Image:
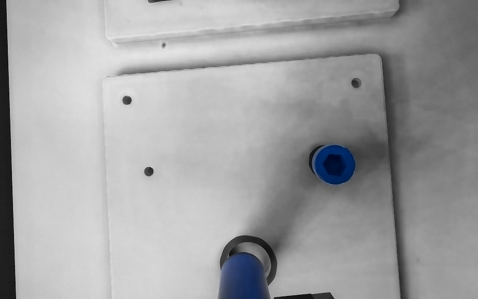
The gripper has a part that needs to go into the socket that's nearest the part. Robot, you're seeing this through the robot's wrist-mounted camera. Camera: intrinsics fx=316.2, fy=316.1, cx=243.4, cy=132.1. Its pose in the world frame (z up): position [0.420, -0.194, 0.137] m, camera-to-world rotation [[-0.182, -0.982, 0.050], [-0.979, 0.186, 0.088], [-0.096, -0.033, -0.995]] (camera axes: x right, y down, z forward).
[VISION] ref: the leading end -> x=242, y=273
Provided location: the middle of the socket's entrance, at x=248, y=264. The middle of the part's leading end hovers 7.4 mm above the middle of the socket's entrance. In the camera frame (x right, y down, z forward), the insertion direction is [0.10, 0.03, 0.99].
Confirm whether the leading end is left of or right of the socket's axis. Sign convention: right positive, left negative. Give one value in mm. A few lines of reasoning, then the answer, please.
Leading end at x=242, y=273, socket at x=248, y=264
Gap along the axis ≈ 7.4 mm
Pushed straight in, it lands at x=244, y=265
Its miss has a component of 3.5 px left
Scale that way ≈ 2.63 px/mm
Offset = 3.5 / 2.63 = 1.3 mm
Answer: -1.3
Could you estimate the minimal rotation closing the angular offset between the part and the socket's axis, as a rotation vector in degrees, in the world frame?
[-7, 1, 0]
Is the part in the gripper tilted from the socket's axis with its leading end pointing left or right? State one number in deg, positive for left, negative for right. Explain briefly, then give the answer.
Leading end at x=242, y=273
10 mm back along its center line: x=243, y=286
If it were straight, that would be at x=239, y=286
The difference has a component of 3.6 px right
At about 3.07 px/mm, that's 3.6 / 3.07 = 1.2 mm
Its rear end leans asin(1.2 / 10) = 7° that way, so its leading end points left
Answer: 7
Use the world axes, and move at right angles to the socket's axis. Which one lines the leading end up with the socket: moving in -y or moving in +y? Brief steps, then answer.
Move right ≈ 1.3 mm, along [-0.40, -0.92, 0.00]
Move away from the camera ≈ -0.8 mm, along [-0.92, 0.40, 0.00]
y: 1.3 × -0.92 + -0.8 × 0.4 = -1.5 mm
Answer: -y
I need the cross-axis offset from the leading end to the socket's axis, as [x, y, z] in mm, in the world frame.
[0.2, -1.6, 0.0]
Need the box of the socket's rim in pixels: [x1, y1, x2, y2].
[226, 242, 270, 287]
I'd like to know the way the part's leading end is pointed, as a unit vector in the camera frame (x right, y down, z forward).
[-0.03, 0.03, 1.00]
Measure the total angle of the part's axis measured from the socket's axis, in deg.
7 degrees
